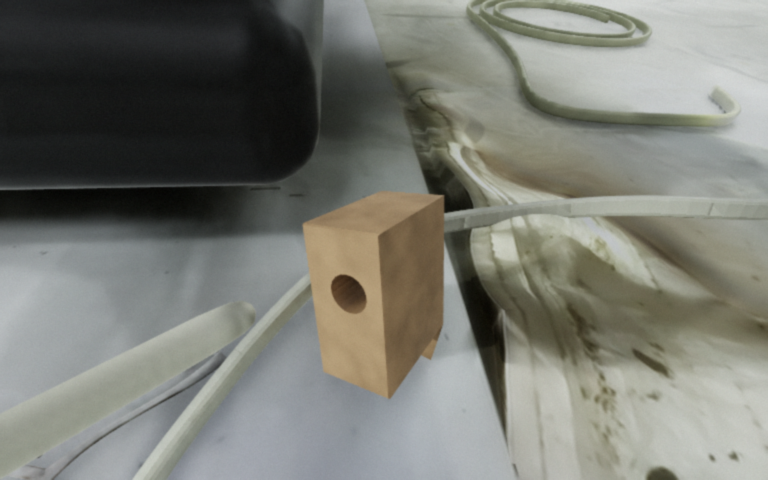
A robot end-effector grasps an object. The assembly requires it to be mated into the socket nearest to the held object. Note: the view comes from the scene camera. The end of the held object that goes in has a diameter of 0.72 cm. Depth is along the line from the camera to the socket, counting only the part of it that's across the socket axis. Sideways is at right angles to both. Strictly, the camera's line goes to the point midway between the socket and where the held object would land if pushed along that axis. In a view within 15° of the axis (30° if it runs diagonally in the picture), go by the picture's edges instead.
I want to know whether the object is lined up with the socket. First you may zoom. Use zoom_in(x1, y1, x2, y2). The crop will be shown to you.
zoom_in(40, 100, 420, 480)
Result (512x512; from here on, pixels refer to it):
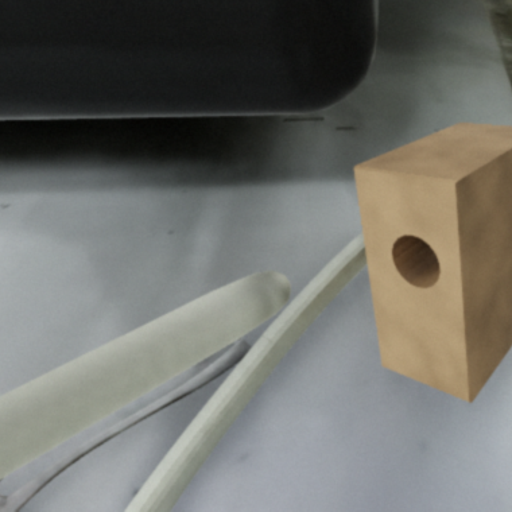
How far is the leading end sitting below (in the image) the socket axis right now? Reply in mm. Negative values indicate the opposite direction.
-8.9
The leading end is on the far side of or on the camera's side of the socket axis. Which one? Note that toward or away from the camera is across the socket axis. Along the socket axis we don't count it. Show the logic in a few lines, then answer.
Leading end at (285, 282), socket at (415, 261)
Gap along the axis ≈ 21.2 mm
Pushed straight in, it lands at (380, 225)
Its miss has a component of 8.8 px away from the camera
Scale that way ≈ 3.83 px/mm
Offset = 8.8 / 3.83 = 2.3 mm
Final answer: far side
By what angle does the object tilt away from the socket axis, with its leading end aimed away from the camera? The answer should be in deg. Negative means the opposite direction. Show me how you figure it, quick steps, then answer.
If it were straight, the object would be seen about 60° from end-on
It's seen about 69° from end-on
Its rear end leans 69 - 60 = 9° away from the camera, so its leading end points towards the camera
Final answer: -9
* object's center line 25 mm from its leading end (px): (74, 396)
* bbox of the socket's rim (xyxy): [392, 235, 439, 288]
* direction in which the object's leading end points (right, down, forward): [0.62, -0.34, 0.71]
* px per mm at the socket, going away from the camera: 3.9
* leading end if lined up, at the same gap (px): (327, 329)
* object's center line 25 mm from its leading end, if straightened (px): (84, 403)
